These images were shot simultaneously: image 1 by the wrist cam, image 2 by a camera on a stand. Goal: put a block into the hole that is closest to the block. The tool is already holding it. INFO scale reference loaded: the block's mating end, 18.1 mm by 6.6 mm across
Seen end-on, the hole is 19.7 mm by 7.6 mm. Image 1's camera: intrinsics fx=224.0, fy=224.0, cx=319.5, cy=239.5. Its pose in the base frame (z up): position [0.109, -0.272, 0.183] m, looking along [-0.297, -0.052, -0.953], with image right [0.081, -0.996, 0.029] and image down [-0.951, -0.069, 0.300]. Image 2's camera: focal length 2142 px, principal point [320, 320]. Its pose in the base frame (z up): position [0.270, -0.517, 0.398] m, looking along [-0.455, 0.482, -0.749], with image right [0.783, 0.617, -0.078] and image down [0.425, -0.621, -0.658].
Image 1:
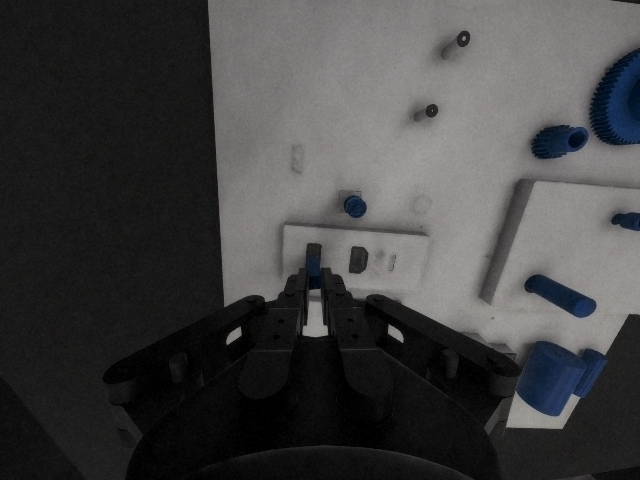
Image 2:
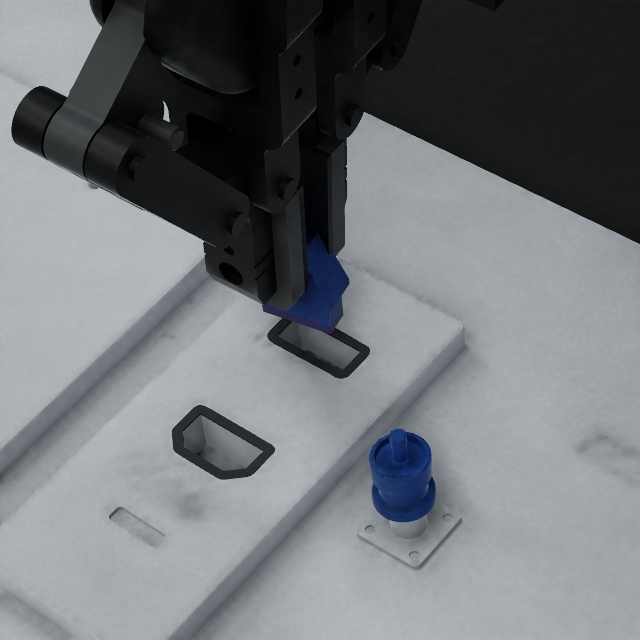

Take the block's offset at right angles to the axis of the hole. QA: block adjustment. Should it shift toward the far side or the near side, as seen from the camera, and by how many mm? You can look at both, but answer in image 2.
Near side, 1.8 mm
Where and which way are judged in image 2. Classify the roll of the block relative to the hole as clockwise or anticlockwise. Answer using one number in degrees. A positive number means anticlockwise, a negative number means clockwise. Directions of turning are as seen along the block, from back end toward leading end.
11.0
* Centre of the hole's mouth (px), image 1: [313, 257]
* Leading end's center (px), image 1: [313, 265]
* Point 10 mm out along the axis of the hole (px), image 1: [313, 262]
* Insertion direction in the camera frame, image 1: [-0.03, -0.30, 0.95]
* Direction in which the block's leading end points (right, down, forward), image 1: [-0.05, -0.30, 0.95]
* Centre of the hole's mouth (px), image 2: [318, 343]
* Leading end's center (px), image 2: [303, 313]
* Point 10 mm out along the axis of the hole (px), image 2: [315, 315]
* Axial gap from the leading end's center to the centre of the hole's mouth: 9.2 mm
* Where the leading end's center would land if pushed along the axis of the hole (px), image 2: [306, 339]
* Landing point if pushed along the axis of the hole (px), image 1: [313, 261]
